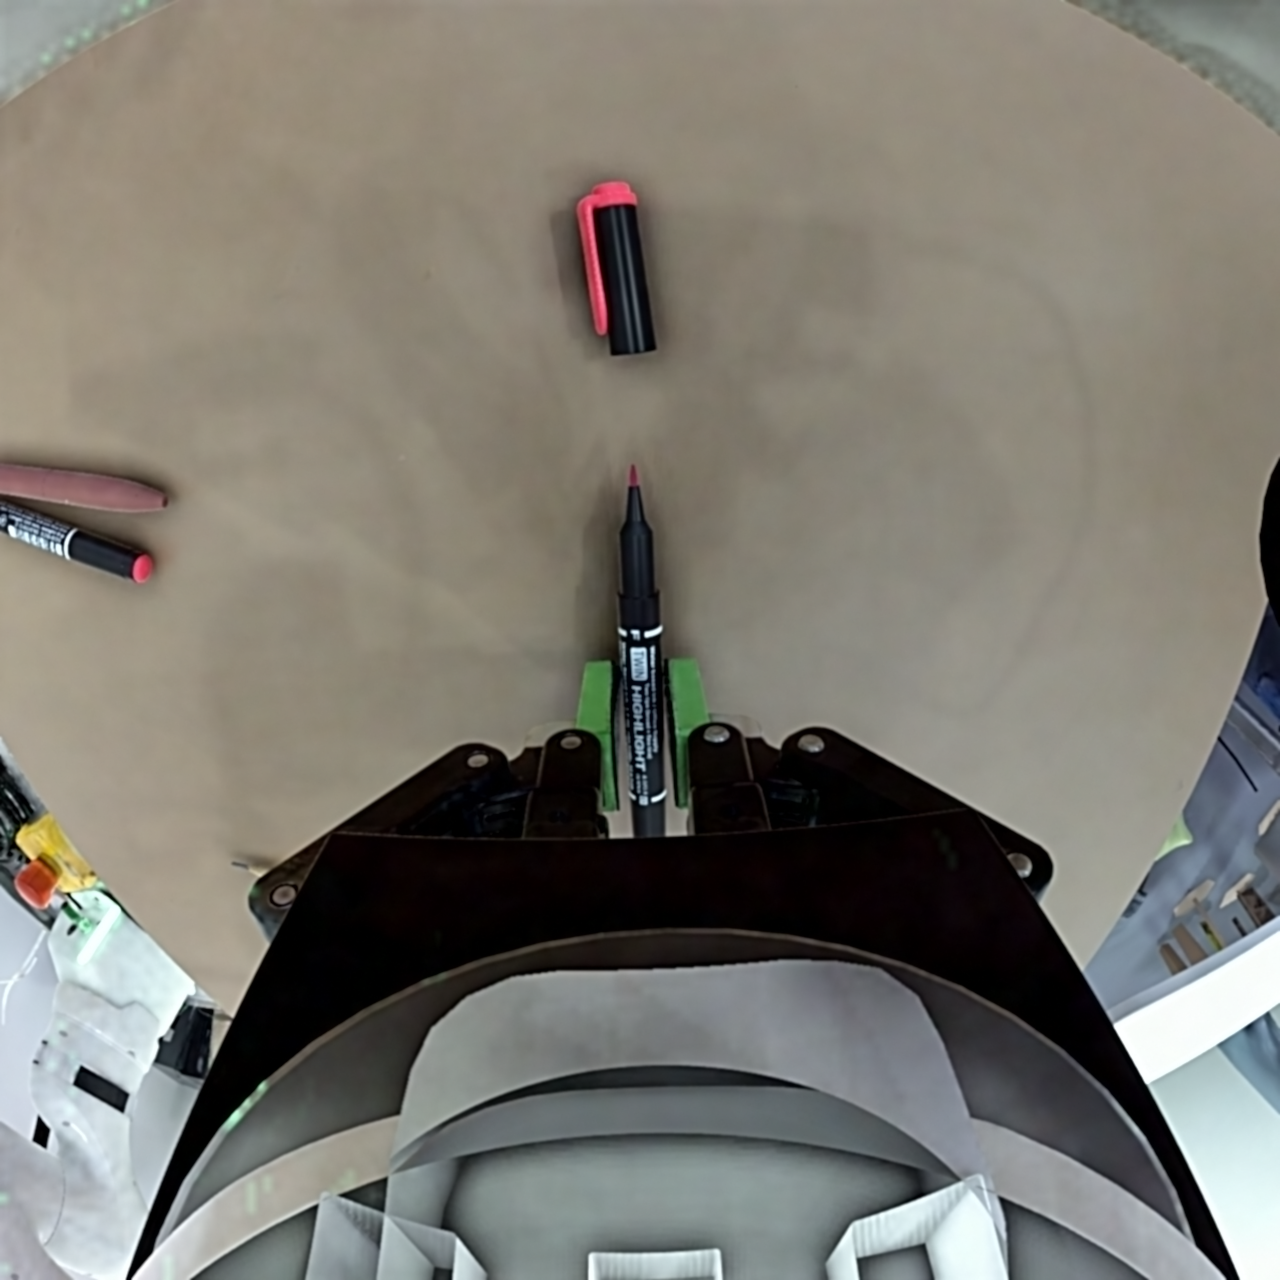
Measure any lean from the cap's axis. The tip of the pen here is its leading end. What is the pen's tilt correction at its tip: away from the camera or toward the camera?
The tip needs 7.4° toward the camera.
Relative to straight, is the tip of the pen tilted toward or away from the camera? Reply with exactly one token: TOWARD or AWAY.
AWAY
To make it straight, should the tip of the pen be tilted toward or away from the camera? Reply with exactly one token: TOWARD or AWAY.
TOWARD
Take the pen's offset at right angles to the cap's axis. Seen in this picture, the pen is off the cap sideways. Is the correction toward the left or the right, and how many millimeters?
Toward the right, 3.7 mm
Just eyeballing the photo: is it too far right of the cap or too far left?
It's too far left.
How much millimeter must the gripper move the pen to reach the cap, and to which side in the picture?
3.7 mm to the right
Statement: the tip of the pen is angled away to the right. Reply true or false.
true
